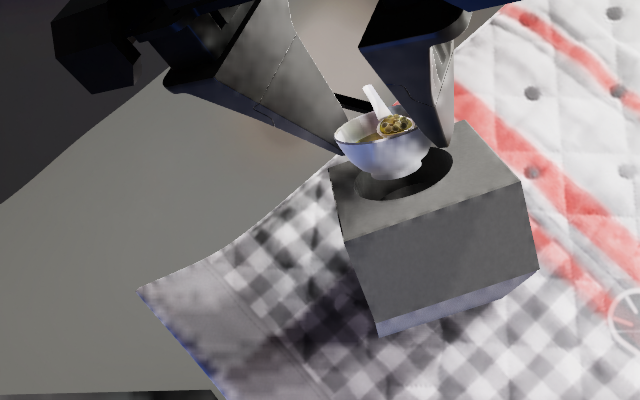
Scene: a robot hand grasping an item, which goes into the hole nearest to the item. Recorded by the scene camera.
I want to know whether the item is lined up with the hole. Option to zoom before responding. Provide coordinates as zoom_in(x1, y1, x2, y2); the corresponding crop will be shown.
zoom_in(300, 80, 520, 300)
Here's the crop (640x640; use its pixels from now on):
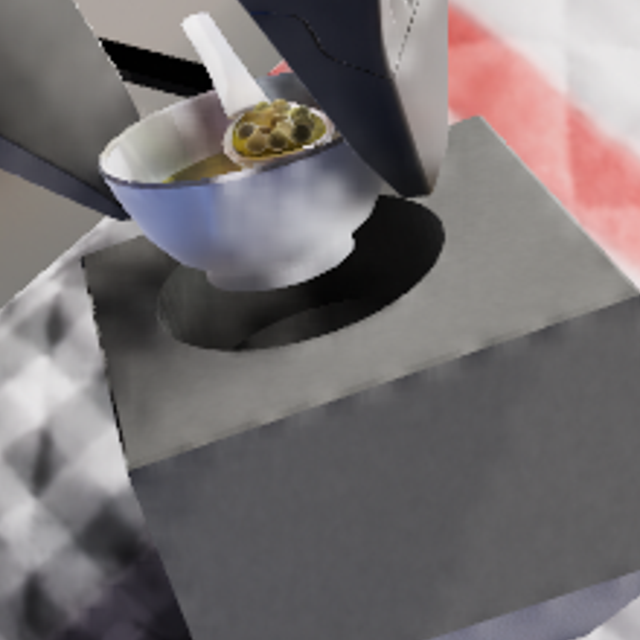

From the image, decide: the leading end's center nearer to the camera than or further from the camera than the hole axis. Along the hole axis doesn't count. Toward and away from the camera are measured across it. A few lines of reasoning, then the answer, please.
Leading end at (279,258), hole at (297,268)
Gap along the axis ≈ 3.0 mm
Pushed straight in, it lands at (285,277)
Its miss has a component of 5.3 px nearer to the camera
Scale that way ≈ 3.23 px/mm
Offset = 5.3 / 3.23 = 1.6 mm
=> nearer

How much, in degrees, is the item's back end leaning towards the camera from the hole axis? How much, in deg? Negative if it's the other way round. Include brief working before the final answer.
If it were straight, the item would be seen about 64° from end-on
It's seen about 69° from end-on
Its back end leans 69 - 64 = 5° further from the camera, so its leading end points nearer to the camera
=> -5

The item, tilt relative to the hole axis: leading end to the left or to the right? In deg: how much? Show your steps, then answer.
Leading end at (279,258)
20 mm back along its center line: (245,124)
If it were straight, that would be at (238,130)
The difference has a component of 8.7 px to the right
At about 7.56 px/mm, that's 8.7 / 7.56 = 1.2 mm
Its back end leans asin(1.2 / 20) = 3° that way, so its leading end points to the left
=> 3° left

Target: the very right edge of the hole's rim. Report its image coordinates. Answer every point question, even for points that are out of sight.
(441,221)

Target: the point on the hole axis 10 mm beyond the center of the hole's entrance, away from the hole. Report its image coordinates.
(277,206)

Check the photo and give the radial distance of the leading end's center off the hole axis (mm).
2.5
